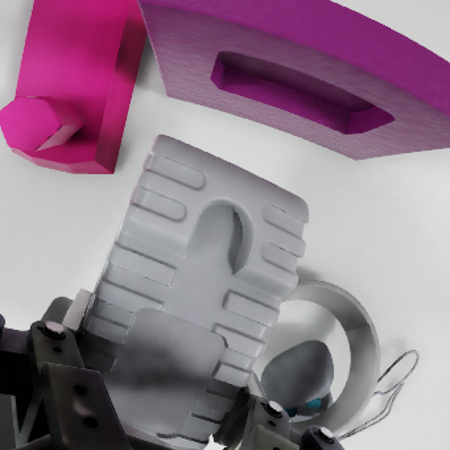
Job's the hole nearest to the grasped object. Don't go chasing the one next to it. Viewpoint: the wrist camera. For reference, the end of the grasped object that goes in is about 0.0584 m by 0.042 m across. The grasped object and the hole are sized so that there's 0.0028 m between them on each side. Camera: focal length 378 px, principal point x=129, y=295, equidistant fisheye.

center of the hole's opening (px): x=297, y=96
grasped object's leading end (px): x=232, y=165
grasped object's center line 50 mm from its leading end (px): x=177, y=292
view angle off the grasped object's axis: 84 degrees
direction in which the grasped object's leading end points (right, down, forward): [0.37, -0.88, -0.31]
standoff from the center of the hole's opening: 32 mm
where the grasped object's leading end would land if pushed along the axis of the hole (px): x=255, y=81
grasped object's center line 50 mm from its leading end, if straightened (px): x=192, y=297
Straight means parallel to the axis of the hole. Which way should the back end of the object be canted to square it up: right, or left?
It should be canted right.
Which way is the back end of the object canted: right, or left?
It's canted left.
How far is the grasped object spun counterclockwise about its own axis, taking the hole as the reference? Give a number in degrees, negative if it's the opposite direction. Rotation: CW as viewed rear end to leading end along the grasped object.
-7
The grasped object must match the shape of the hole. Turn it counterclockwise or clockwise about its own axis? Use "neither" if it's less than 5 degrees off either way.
counterclockwise
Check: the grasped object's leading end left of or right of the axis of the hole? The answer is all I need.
left
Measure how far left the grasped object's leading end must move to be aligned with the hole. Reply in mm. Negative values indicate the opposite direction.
-16
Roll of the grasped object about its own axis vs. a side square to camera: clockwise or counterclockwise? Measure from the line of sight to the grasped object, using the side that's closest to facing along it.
clockwise
